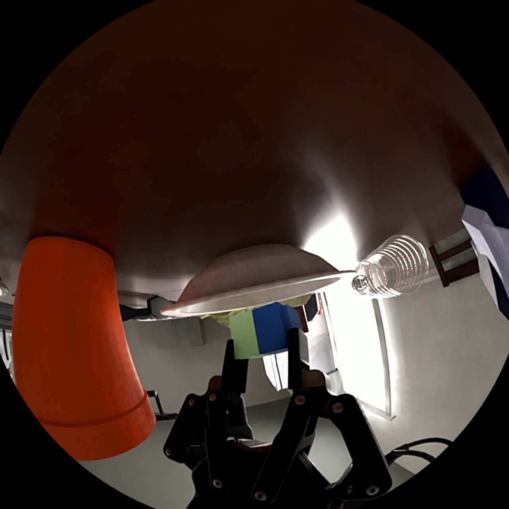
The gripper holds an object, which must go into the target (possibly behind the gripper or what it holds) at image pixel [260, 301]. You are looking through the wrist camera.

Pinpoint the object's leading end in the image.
x=261, y=313
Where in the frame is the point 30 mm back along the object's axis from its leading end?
x=269, y=352
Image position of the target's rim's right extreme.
x=339, y=282
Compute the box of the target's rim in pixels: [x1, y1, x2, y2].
[172, 277, 345, 314]
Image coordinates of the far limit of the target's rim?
x=261, y=305
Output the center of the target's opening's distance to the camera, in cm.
13.7 cm
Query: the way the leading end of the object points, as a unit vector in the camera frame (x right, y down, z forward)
[-0.16, -0.81, 0.57]
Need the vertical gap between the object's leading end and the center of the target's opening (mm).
8.9 mm
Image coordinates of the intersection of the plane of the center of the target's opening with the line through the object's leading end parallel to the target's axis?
x=259, y=302
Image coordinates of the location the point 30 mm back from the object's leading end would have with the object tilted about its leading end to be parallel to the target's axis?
x=269, y=351
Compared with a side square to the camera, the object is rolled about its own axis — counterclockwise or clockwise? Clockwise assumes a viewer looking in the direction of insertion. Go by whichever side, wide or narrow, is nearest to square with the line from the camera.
counterclockwise
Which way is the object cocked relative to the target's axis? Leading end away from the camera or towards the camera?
away
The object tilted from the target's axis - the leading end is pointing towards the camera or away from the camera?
away
